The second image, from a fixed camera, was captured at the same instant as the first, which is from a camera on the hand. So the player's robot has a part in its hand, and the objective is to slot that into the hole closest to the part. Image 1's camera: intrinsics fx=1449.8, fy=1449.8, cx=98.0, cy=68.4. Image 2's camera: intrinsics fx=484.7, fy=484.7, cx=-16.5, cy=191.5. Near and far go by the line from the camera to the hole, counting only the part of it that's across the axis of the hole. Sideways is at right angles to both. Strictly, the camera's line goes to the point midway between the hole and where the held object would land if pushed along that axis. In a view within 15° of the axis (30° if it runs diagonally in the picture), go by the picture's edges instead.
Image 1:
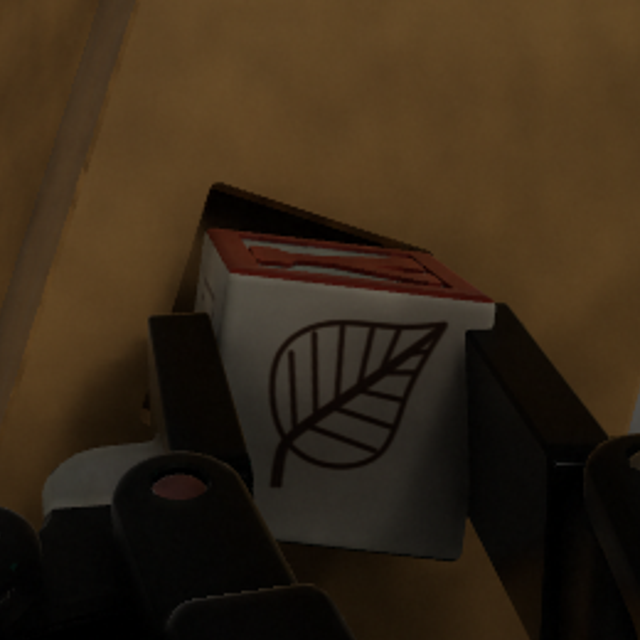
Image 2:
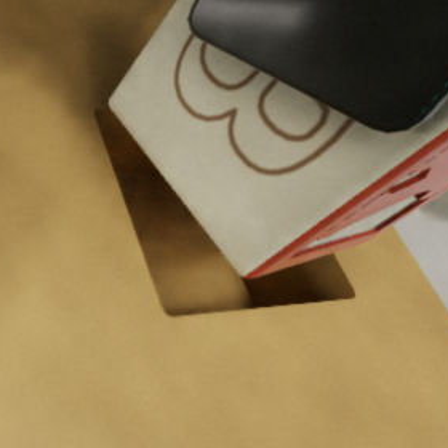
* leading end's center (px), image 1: (303, 352)
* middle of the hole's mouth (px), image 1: (290, 335)
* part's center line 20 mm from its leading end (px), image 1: (330, 393)
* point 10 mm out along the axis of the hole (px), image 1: (314, 345)
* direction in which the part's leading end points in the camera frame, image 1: [-0.02, -0.05, 1.00]
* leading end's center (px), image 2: (232, 174)
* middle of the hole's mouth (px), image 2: (219, 199)
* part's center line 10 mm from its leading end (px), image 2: (287, 122)
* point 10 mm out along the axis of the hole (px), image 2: (269, 161)
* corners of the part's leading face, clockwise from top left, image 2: (101, 103), (227, 104), (364, 245), (241, 284)
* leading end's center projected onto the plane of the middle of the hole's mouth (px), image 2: (211, 191)
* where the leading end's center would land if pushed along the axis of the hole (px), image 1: (292, 347)

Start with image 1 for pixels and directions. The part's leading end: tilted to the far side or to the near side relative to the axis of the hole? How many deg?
6 deg to the far side

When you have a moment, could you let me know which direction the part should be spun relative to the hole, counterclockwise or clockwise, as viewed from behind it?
Clockwise

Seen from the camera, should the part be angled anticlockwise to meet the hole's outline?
No

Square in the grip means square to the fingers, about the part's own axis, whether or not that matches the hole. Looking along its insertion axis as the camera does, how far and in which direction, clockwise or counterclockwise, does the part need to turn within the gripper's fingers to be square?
It needs to turn 9° counterclockwise in the fingers.

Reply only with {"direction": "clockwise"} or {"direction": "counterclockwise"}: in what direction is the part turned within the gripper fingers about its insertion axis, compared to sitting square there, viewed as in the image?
{"direction": "clockwise"}

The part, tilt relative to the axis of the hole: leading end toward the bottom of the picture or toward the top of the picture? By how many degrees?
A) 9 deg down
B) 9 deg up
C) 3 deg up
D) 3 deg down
B

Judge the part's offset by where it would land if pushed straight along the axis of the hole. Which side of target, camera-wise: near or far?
Far.

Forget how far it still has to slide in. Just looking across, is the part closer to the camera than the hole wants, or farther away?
farther away

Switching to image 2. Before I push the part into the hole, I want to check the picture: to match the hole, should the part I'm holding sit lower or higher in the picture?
lower

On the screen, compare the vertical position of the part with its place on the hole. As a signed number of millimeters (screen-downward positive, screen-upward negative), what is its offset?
-1.6 mm
